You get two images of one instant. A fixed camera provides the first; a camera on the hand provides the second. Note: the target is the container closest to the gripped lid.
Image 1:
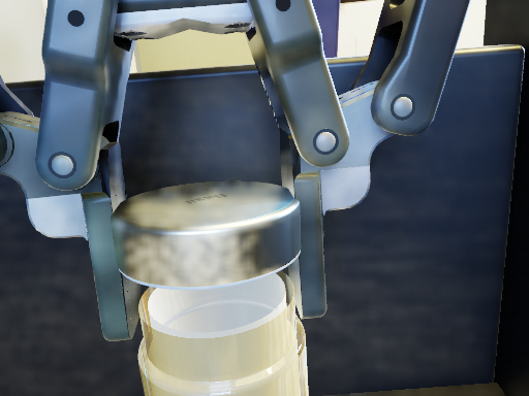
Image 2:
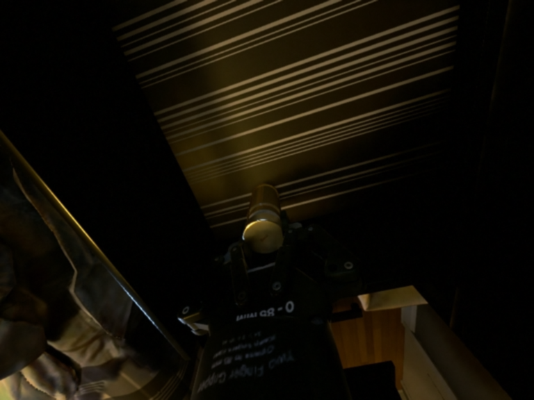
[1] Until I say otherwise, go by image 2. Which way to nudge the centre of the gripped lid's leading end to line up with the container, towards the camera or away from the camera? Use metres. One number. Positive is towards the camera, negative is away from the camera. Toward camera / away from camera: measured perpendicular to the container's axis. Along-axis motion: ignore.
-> -0.0005
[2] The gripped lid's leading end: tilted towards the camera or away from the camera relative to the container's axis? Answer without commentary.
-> Towards
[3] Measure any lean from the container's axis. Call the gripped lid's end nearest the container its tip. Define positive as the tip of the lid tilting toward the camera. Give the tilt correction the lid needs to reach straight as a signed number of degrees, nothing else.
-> -4
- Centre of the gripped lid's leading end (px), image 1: (211, 251)
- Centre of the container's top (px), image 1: (221, 331)
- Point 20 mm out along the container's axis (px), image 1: (213, 262)
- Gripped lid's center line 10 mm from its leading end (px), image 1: (207, 212)
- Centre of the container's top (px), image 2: (264, 219)
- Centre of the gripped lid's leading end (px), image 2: (264, 229)
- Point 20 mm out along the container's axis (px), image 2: (264, 228)
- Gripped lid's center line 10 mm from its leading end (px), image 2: (264, 235)
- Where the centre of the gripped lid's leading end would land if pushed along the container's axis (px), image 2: (264, 219)
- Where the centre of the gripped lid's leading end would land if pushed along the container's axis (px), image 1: (220, 332)
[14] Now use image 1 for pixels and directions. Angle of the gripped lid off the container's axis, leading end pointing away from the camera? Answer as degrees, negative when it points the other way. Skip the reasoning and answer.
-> -3
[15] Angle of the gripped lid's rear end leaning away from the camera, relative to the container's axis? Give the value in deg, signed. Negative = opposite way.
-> 3
